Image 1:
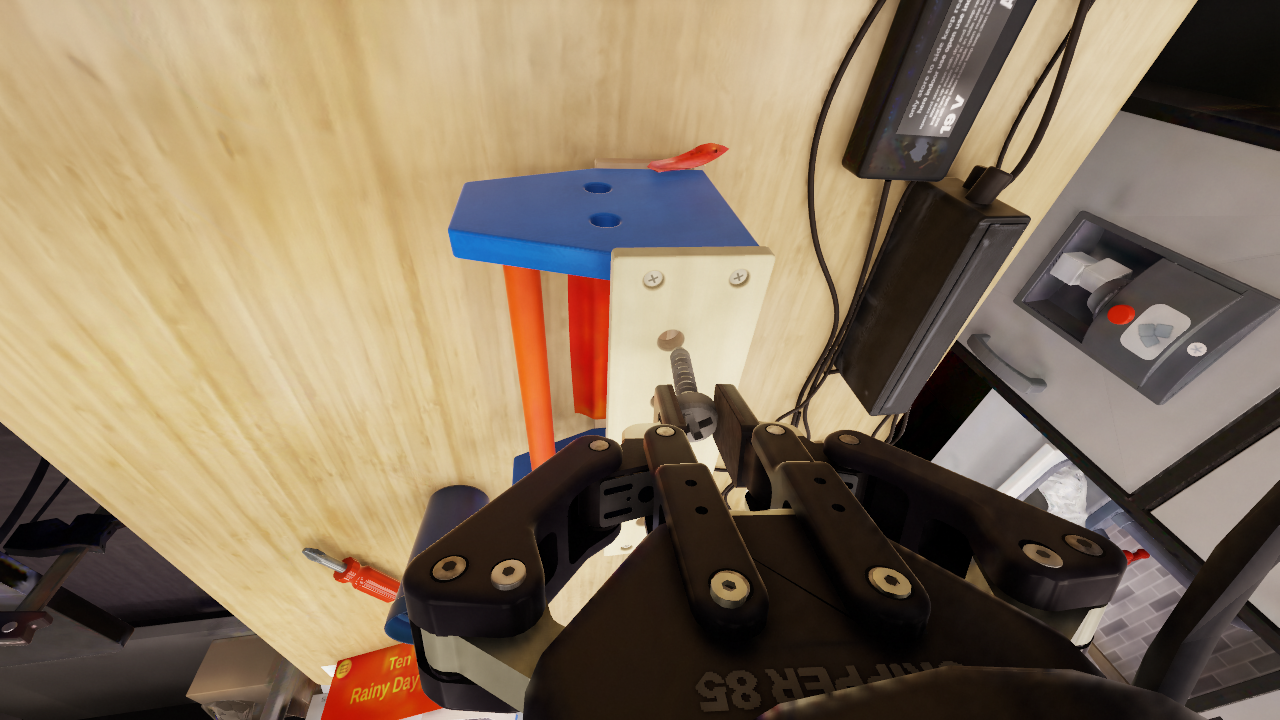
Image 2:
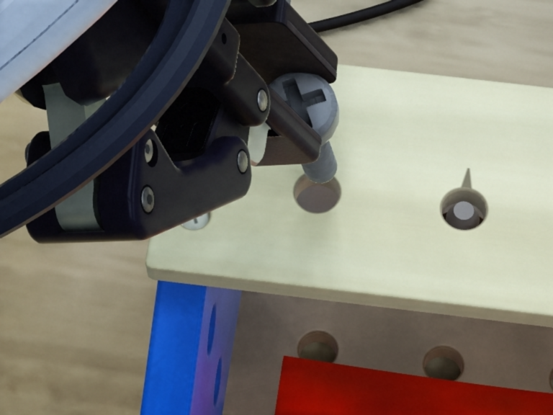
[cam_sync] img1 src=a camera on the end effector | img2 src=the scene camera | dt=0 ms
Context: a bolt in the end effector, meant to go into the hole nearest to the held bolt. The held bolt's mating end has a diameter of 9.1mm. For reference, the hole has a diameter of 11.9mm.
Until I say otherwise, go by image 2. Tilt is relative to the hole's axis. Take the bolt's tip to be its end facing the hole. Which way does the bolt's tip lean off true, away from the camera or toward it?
Away
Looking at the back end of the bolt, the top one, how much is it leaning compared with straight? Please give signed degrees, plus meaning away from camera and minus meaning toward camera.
-7°
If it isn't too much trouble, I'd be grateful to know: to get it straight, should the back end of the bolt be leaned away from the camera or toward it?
Away
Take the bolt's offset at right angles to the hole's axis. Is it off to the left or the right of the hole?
right
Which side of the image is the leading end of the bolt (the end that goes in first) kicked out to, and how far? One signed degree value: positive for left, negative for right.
-7°
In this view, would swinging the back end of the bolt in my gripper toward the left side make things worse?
Yes
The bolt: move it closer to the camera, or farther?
Closer
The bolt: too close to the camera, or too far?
Too far
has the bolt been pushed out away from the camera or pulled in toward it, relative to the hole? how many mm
pushed out away from the camera, 2.4 mm
